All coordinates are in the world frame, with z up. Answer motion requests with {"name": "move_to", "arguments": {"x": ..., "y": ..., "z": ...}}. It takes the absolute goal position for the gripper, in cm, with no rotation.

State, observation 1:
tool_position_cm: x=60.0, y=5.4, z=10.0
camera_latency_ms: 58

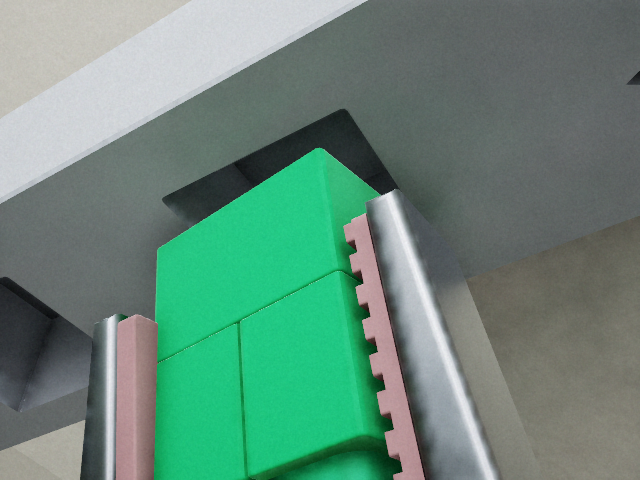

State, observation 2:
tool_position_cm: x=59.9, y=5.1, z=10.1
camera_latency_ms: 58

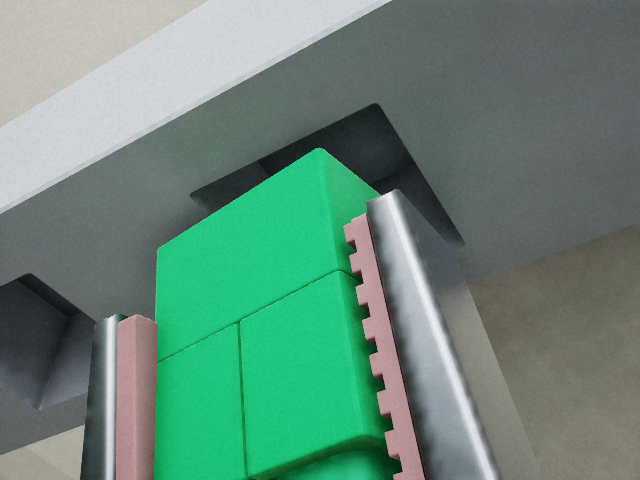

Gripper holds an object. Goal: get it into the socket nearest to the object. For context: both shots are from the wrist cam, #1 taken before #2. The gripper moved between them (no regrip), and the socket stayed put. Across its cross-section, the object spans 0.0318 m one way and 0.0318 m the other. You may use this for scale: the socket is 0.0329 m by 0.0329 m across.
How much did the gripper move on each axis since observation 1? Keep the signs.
x=-0.1, y=-0.3, z=0.1
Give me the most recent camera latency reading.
58 ms
